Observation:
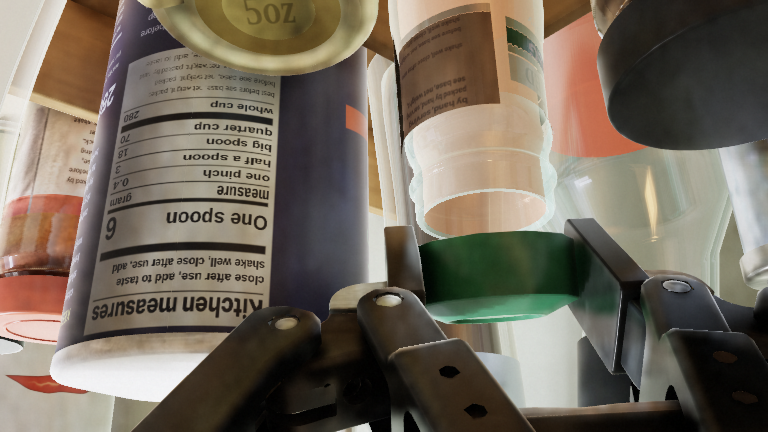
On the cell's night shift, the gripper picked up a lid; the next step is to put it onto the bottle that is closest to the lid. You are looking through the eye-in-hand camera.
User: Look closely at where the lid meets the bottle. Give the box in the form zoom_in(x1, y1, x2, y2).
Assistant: zoom_in(370, 170, 630, 430)
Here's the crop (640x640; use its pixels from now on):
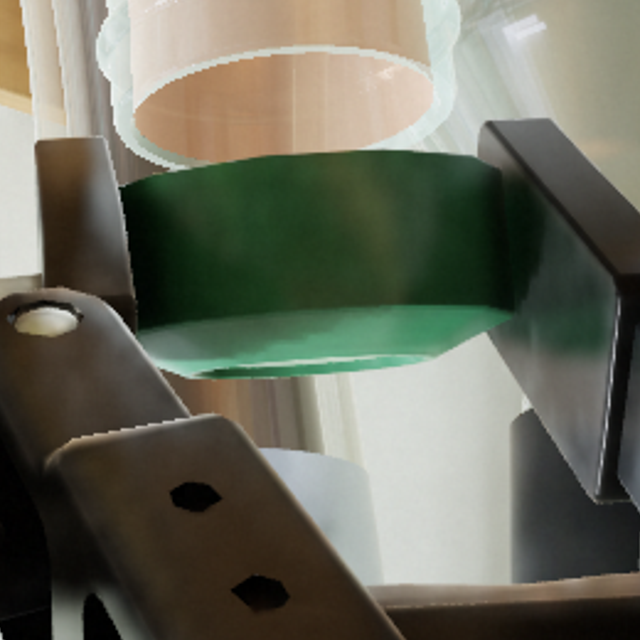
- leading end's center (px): (291, 192)
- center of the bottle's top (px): (283, 119)
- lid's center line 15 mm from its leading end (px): (305, 342)
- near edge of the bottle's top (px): (276, 46)
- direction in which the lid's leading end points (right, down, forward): [-0.06, -0.97, 0.23]
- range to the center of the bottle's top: 16.6 cm
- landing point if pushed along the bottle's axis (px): (284, 120)
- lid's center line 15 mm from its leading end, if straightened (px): (304, 337)

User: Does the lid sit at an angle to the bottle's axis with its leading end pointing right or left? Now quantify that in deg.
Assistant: 0 degrees

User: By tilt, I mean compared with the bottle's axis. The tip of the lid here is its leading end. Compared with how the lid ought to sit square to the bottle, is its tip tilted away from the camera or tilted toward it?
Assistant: Toward it

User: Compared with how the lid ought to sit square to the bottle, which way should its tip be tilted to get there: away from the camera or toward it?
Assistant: Away from the camera
